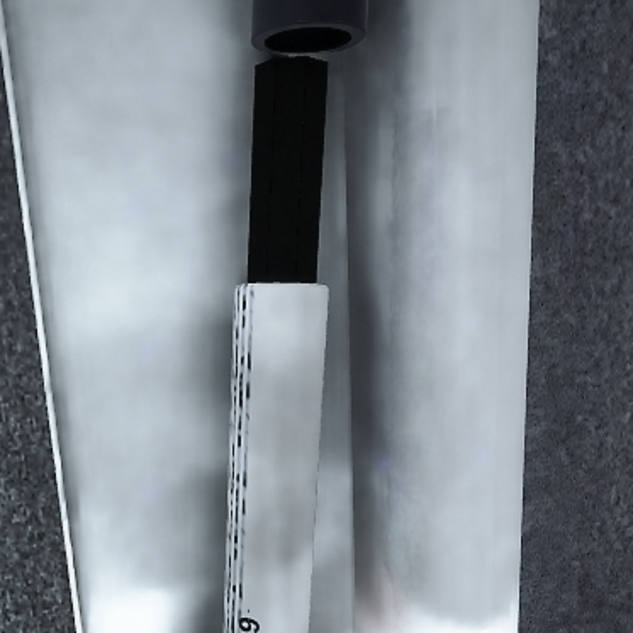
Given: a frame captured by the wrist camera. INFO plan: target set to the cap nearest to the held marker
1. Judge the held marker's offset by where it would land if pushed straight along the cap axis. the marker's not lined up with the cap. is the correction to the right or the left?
to the right
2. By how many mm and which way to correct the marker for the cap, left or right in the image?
2.6 mm right
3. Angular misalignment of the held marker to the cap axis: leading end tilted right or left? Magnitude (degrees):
1° right
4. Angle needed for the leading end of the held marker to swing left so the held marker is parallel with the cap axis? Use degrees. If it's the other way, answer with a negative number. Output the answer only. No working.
1
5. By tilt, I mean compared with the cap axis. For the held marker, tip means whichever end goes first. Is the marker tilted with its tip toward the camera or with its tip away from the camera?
It's tilted 4° with its tip away from the camera.
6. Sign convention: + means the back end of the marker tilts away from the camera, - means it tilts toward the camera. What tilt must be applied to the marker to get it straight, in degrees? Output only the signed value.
+4
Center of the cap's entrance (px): (307, 38)
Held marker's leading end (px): (291, 68)
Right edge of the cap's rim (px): (352, 35)
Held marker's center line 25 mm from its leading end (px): (284, 212)
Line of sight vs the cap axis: 75°
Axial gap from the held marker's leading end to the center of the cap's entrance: 0.41 cm
